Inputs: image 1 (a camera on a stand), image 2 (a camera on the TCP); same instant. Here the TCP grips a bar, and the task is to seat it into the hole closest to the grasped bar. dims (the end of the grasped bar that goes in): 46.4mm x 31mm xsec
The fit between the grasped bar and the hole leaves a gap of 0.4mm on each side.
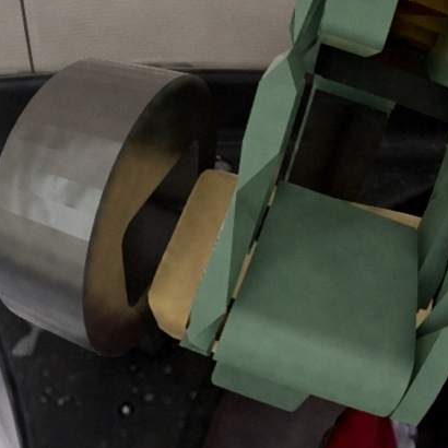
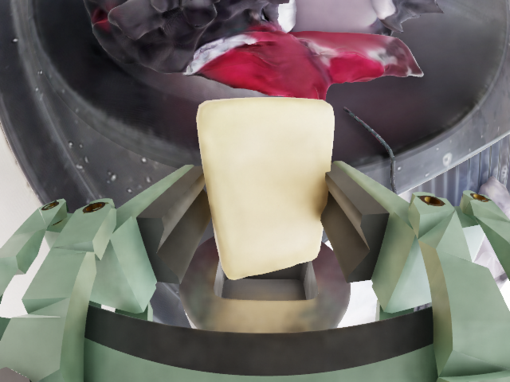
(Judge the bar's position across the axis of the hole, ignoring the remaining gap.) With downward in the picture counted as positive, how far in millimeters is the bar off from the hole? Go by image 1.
+6.8 mm
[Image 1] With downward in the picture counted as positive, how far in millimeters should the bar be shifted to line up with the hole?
-6.8 mm
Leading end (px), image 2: (266, 253)
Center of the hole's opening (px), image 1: (165, 220)
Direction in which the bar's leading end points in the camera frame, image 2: [0.04, 0.89, 0.45]
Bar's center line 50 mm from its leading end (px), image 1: (344, 297)
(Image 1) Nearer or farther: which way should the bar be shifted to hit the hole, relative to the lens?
Nearer
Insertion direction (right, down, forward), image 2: [-0.01, 0.89, 0.45]
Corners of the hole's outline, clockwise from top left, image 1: (199, 132), (196, 212), (128, 315), (119, 233)
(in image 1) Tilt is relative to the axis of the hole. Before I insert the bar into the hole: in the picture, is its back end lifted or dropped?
Lifted
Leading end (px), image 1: (177, 249)
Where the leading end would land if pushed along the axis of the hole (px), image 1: (165, 245)
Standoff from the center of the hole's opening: 3.9 mm
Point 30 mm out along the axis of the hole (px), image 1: (267, 253)
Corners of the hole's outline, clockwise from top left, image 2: (221, 249), (309, 251), (320, 299), (211, 297)
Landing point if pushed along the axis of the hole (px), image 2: (266, 259)
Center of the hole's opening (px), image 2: (265, 273)
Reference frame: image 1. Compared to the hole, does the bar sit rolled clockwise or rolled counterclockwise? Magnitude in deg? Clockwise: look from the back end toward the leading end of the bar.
Counterclockwise, 17°
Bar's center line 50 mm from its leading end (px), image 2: (264, 155)
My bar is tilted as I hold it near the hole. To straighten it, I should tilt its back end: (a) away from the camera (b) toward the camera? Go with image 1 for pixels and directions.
b
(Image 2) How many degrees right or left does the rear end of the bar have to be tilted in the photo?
3° right.
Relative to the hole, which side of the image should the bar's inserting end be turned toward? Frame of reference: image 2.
Left
